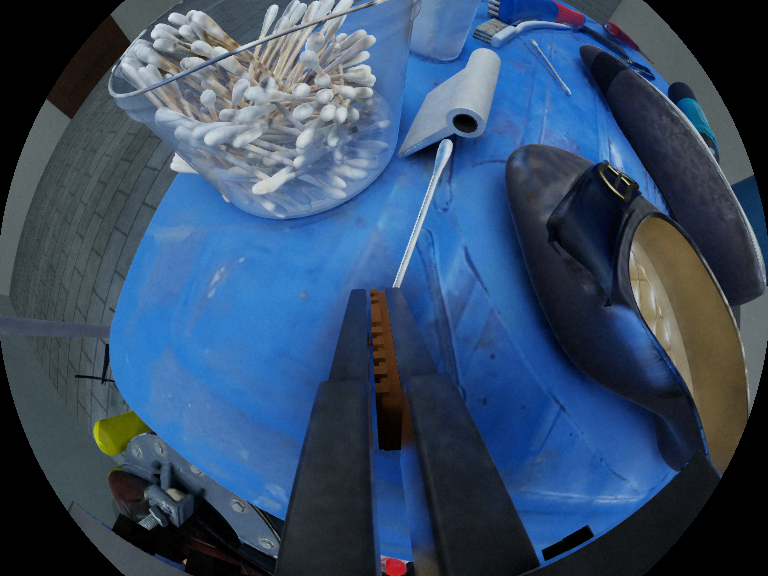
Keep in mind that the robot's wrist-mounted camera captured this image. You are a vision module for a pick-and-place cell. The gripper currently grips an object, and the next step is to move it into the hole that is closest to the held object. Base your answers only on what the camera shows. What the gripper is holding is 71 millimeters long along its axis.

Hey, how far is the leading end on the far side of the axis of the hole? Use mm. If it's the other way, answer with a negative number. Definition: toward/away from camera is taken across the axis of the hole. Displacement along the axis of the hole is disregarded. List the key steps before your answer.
Leading end at (448, 140), hole at (465, 123)
Gap along the axis ≈ 2.6 mm
Pushed straight in, it lands at (450, 135)
Its miss has a component of 16.5 px away from the camera
Scale that way ≈ 2.03 px/mm
Offset = 16.5 / 2.03 = 8.1 mm
Answer: 8.1
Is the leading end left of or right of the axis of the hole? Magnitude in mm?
left, 3.3 mm
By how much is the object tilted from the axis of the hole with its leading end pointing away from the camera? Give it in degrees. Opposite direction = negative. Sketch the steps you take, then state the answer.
If it were straight, the object would be seen about 48° from end-on
It's seen about 55° from end-on
Its tail end leans 55 - 48 = 7° away from the camera, so its leading end points towards the camera
Answer: -7
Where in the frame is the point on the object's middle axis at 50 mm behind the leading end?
(398, 280)
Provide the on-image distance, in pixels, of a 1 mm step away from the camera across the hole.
2.2
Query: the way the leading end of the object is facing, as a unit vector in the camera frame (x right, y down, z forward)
[0.34, -0.94, 0.00]
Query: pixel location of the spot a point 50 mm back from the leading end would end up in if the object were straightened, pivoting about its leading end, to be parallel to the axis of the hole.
(396, 276)
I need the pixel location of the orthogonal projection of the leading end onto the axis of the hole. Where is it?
(463, 128)
